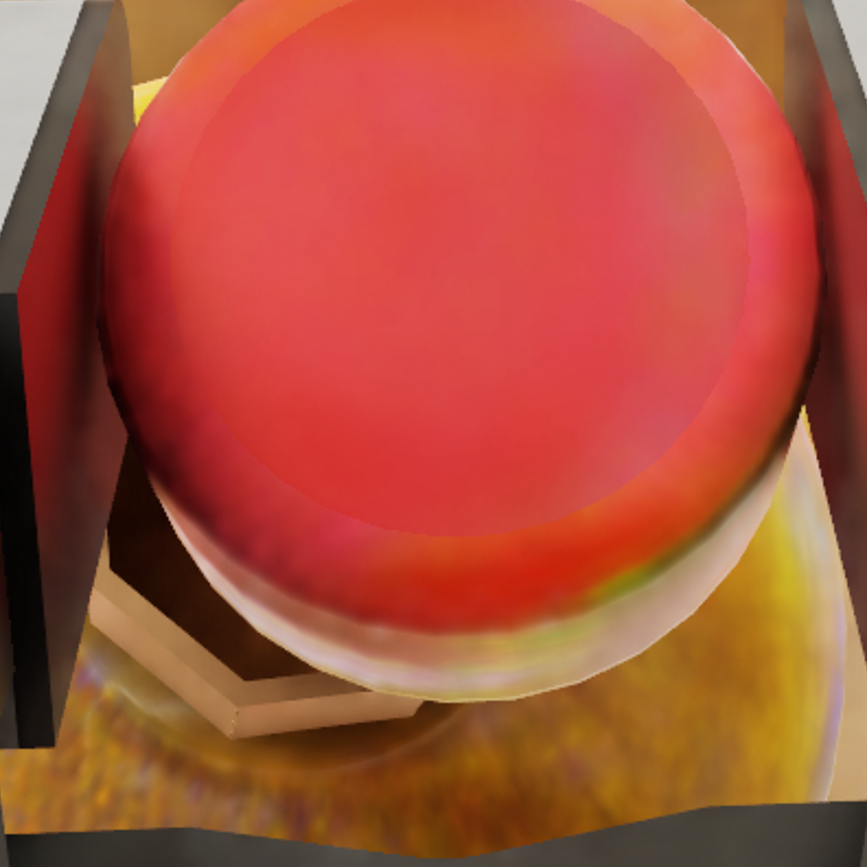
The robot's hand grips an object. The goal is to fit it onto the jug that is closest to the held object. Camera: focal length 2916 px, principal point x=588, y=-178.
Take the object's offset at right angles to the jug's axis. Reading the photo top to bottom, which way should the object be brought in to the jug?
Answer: Toward the bottom
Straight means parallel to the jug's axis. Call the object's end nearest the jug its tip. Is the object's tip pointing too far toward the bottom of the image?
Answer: Yes
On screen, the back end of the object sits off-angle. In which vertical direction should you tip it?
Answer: Down
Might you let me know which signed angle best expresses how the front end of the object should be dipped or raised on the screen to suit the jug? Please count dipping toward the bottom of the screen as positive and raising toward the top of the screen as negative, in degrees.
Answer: -2°
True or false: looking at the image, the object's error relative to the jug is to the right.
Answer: True
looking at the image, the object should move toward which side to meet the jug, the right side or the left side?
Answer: the left side
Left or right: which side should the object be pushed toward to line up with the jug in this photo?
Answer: left
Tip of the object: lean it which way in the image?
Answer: Left
